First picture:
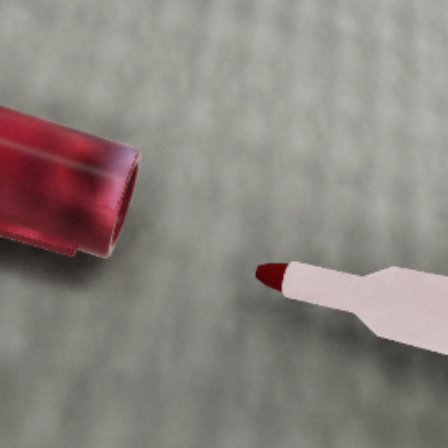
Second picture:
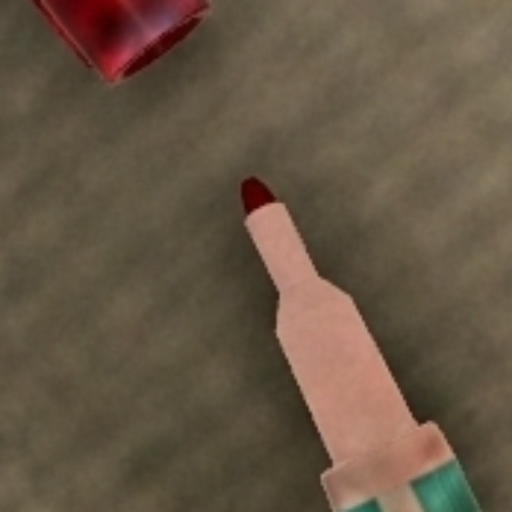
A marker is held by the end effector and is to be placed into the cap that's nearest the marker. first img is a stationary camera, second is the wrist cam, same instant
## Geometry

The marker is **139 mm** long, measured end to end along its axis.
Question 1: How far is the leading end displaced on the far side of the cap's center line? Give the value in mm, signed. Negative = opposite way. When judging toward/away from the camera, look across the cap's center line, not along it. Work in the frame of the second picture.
+3.2
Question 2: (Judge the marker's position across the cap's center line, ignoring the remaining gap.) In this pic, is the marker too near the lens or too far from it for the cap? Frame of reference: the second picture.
Too far
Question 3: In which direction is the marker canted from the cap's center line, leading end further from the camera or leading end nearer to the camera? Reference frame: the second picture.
Further
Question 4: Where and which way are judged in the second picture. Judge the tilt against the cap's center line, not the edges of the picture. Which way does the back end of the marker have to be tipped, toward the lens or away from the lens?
Away from the lens
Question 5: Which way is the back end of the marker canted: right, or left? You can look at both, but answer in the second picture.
It's canted left.
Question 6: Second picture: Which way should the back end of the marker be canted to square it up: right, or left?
It should be canted right.
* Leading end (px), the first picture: (257, 271)
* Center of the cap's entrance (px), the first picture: (125, 204)
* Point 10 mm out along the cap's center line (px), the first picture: (198, 226)
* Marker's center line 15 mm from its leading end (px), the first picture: (358, 294)
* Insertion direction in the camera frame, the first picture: [-0.92, -0.28, -0.26]
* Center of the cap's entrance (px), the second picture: (161, 47)
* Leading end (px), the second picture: (248, 180)
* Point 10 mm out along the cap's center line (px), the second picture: (212, 109)
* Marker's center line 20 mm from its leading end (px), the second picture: (316, 322)
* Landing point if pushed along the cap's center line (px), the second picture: (151, 59)
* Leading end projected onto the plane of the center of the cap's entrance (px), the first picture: (118, 229)
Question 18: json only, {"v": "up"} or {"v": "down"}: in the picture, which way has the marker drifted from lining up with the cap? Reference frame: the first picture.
{"v": "down"}
